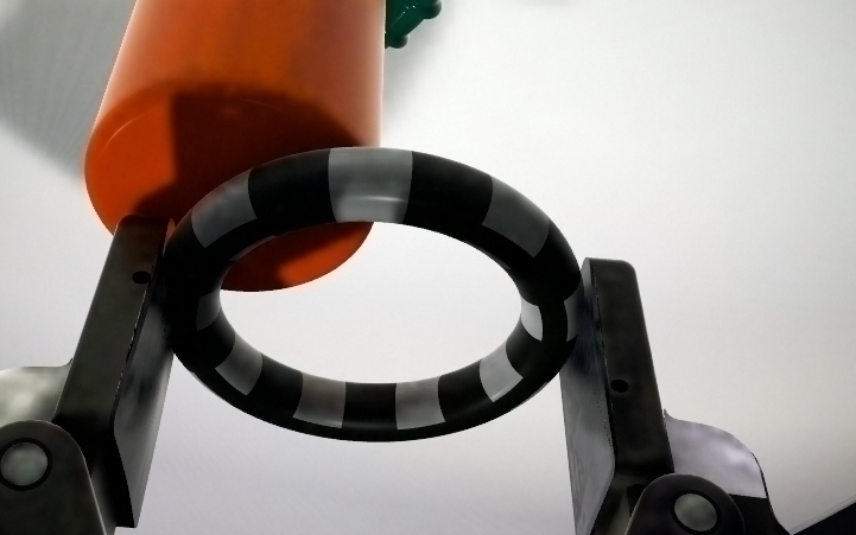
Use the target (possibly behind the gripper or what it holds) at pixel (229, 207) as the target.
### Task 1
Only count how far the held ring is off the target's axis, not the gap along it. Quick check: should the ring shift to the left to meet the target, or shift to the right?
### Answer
It should shift to the left.

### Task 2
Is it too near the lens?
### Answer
No

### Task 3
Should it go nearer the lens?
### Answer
Yes
